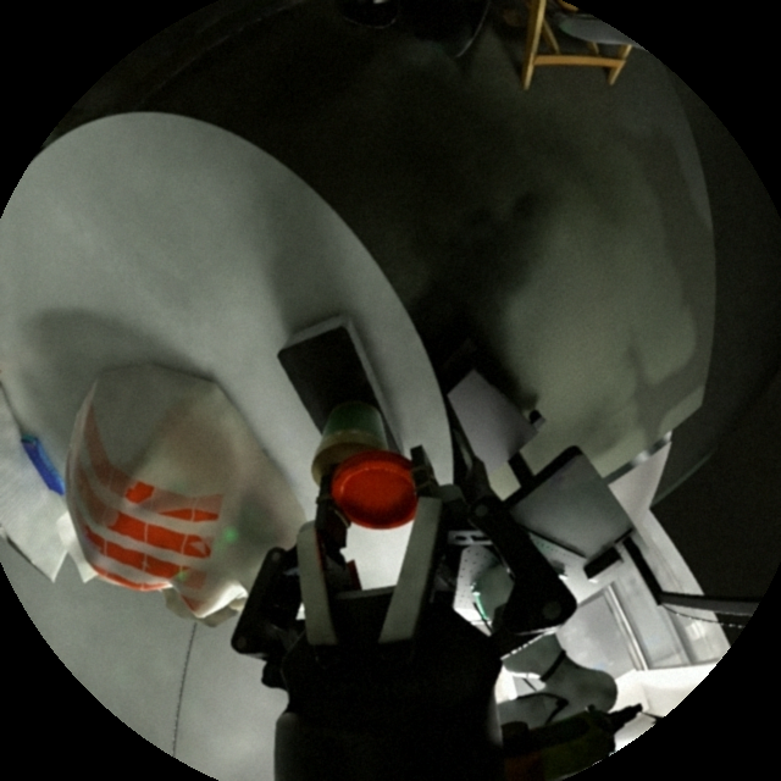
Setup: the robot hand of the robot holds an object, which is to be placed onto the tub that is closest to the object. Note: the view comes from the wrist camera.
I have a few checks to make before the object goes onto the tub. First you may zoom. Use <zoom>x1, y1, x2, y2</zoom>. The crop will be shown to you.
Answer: <zoom>280, 360, 520, 600</zoom>
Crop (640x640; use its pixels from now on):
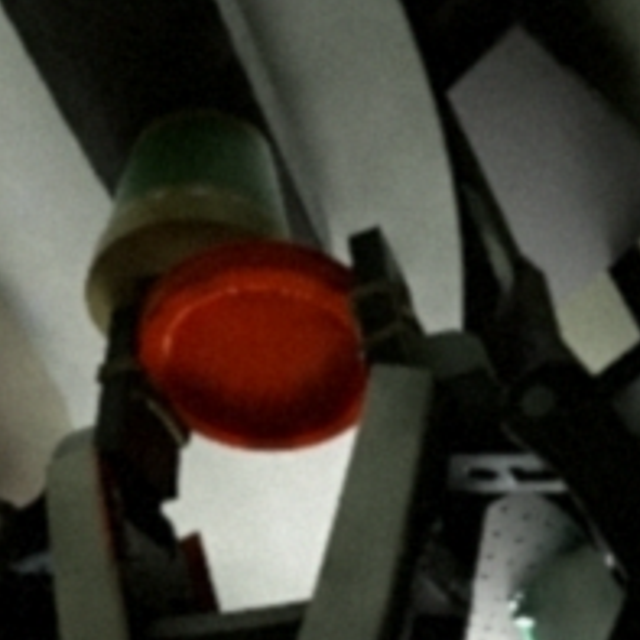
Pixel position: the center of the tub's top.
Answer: (194, 304)
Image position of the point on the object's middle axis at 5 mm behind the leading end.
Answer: (263, 362)
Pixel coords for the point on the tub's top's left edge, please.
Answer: (84, 303)
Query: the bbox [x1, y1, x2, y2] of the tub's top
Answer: [84, 220, 304, 374]
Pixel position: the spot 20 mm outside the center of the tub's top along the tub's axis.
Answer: (192, 378)
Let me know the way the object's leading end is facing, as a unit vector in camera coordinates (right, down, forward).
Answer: [0.03, -0.34, 0.94]
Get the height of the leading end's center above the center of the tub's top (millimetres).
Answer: 9.8
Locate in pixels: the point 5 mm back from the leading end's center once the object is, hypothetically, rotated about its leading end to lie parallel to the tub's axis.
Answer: (266, 365)
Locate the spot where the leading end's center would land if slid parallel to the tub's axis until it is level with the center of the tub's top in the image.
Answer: (263, 312)
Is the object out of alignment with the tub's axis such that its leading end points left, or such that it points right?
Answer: Right
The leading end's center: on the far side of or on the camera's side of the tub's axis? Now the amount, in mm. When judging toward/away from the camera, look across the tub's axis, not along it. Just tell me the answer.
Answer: 2.4 mm to the far side
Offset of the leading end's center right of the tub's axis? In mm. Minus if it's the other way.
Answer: 14.4
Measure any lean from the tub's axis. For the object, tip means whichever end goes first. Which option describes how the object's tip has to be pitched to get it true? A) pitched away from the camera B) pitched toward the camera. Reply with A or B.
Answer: B
